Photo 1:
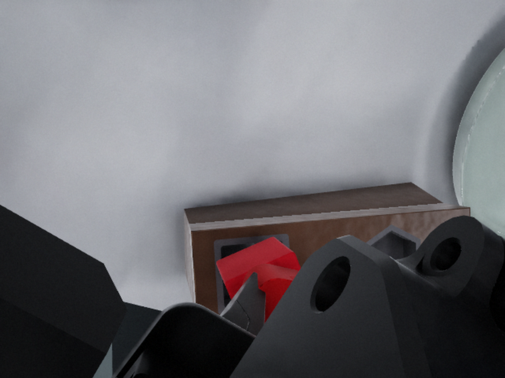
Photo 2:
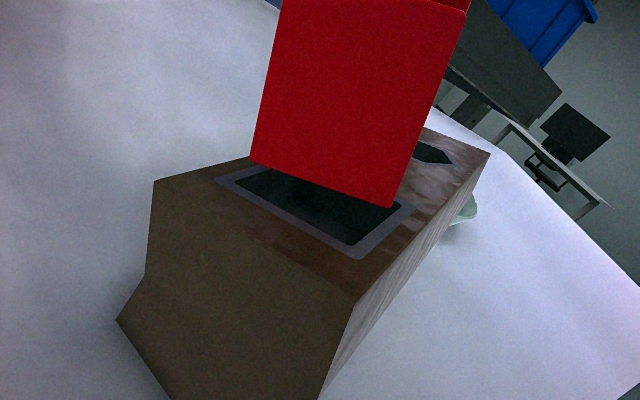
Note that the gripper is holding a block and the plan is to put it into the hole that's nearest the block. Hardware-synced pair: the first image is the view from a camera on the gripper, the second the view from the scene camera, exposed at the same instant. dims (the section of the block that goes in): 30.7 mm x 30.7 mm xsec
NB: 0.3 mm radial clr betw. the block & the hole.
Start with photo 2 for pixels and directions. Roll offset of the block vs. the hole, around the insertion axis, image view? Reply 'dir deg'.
ccw 19
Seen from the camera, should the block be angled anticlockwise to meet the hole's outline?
No
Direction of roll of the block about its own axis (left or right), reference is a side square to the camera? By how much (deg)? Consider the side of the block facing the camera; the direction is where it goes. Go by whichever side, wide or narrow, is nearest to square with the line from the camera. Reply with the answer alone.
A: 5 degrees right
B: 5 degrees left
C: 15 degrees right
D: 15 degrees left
B
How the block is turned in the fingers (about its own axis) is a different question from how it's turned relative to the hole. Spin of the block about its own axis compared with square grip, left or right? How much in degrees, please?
35 degrees left
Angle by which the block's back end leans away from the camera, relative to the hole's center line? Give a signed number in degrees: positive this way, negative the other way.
0
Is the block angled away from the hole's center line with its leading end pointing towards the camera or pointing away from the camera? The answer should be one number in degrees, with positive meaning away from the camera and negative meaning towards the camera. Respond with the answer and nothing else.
0
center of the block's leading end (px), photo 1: (256, 277)
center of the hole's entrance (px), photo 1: (253, 274)
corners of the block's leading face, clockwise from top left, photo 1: (215, 261), (274, 235), (296, 292), (239, 318)
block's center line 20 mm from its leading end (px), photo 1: (265, 289)
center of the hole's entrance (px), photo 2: (324, 194)
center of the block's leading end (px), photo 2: (331, 162)
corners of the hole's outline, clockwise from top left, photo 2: (231, 181), (305, 158), (403, 205), (351, 247)
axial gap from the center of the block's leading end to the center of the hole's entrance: 8.2 mm
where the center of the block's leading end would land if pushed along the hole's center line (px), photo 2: (321, 193)
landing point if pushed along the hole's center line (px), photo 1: (253, 272)
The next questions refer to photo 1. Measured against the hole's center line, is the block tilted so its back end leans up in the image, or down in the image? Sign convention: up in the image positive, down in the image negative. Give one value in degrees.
0
